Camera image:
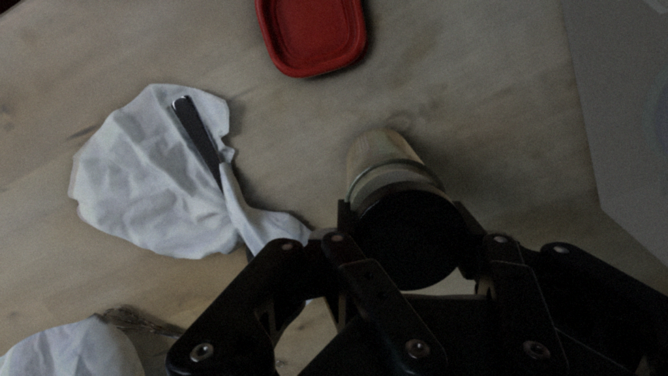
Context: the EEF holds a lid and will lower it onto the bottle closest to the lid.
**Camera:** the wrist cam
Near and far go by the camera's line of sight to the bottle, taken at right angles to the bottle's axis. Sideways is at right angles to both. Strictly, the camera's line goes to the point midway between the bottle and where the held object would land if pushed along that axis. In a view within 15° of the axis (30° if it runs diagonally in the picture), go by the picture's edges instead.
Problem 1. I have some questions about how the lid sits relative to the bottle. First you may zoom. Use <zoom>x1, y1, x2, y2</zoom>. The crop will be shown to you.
<zoom>290, 130, 480, 320</zoom>
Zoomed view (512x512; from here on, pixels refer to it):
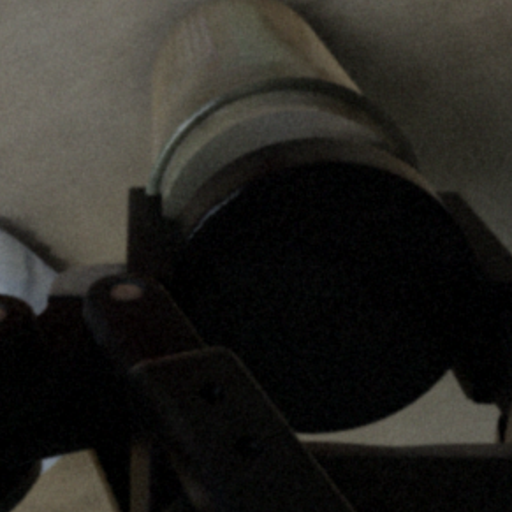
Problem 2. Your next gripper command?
Shift the lid 6 mm towards the camera. Then guide it straight on.
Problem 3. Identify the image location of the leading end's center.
(307, 273)
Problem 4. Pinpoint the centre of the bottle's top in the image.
(290, 234)
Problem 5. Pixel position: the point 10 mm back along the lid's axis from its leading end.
(318, 304)
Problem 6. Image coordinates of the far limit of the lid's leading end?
(347, 388)
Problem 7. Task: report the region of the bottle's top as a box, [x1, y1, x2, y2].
[160, 110, 421, 345]
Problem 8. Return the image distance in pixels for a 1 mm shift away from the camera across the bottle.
5.2
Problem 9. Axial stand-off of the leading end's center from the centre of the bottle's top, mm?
4 mm
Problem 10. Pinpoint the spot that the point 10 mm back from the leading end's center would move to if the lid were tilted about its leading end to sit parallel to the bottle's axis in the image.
(318, 303)
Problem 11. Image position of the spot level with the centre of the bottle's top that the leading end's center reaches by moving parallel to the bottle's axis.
(304, 262)
